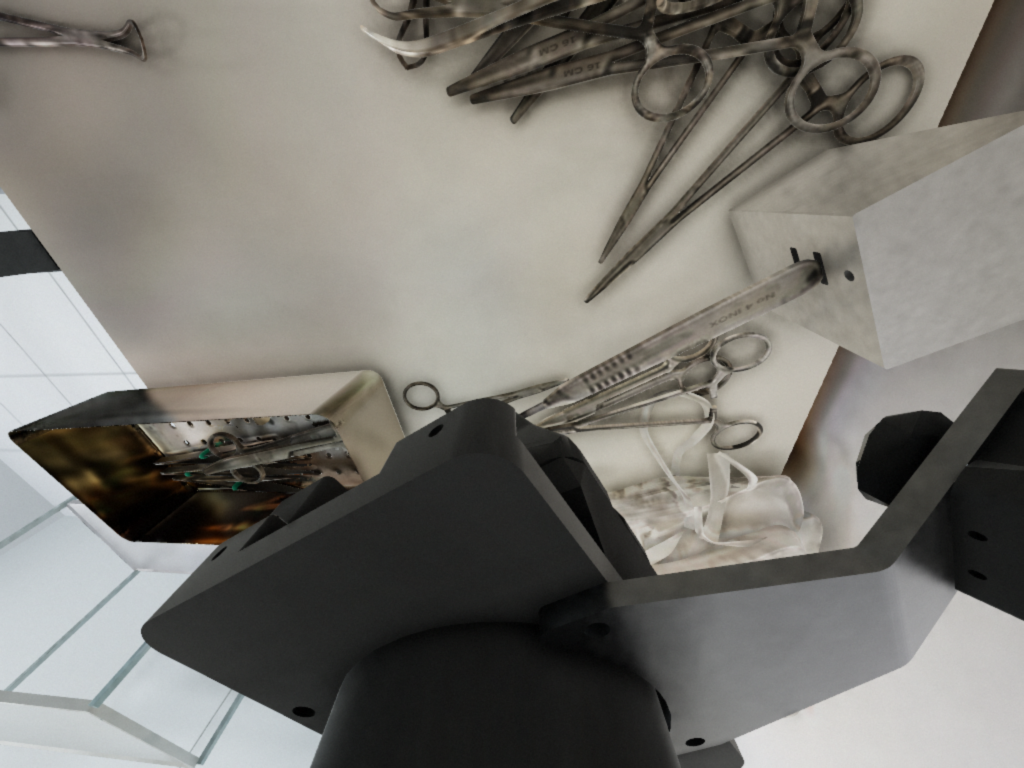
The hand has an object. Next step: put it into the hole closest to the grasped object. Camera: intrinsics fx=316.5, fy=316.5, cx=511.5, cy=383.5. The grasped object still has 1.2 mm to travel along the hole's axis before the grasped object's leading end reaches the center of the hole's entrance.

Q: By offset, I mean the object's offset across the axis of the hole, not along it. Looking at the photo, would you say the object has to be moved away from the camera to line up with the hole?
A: Yes
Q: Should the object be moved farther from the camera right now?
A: Yes
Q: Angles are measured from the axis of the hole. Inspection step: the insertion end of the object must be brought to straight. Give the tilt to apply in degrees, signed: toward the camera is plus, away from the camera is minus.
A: 5.4°
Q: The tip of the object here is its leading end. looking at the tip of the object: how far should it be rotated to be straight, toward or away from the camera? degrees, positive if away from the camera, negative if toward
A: -5.4°
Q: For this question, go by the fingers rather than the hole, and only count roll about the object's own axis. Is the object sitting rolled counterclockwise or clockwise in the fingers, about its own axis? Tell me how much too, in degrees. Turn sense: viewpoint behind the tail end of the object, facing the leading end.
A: 0.9 degrees clockwise
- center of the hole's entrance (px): [820, 268]
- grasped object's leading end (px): [819, 268]
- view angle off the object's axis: 60.9 degrees
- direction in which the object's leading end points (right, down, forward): [0.85, -0.45, -0.29]
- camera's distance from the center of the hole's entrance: 16.2 cm
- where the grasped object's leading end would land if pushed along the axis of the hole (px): [823, 266]
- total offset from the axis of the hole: 2.3 mm
